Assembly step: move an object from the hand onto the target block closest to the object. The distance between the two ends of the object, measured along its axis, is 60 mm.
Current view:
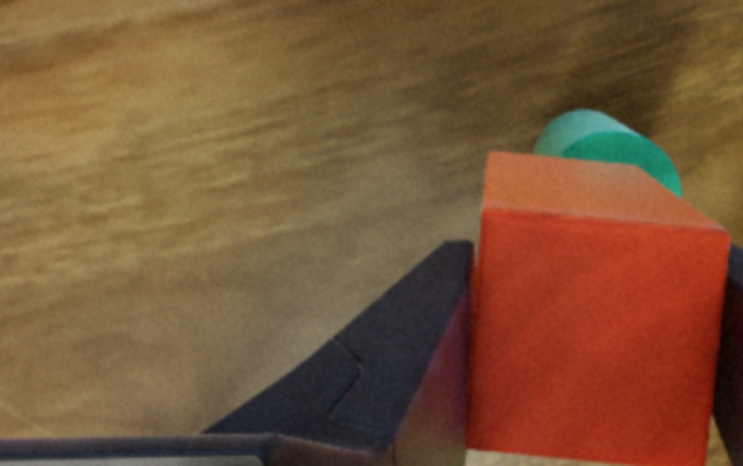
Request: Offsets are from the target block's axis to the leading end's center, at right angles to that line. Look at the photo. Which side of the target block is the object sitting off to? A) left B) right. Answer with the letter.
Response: A

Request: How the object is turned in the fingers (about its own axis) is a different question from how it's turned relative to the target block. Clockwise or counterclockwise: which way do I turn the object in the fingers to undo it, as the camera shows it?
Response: counterclockwise

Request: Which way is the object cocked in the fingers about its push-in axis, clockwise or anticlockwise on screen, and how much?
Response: clockwise, 6°

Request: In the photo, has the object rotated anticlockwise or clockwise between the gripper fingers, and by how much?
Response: It has rotated 6° clockwise between the fingers.

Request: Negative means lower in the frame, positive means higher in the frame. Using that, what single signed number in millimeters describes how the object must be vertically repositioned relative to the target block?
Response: +4.5 mm

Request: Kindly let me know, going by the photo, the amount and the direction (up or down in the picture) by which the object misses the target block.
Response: Down, 4.5 mm

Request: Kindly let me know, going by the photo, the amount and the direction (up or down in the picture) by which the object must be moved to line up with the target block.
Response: Up, 4.5 mm
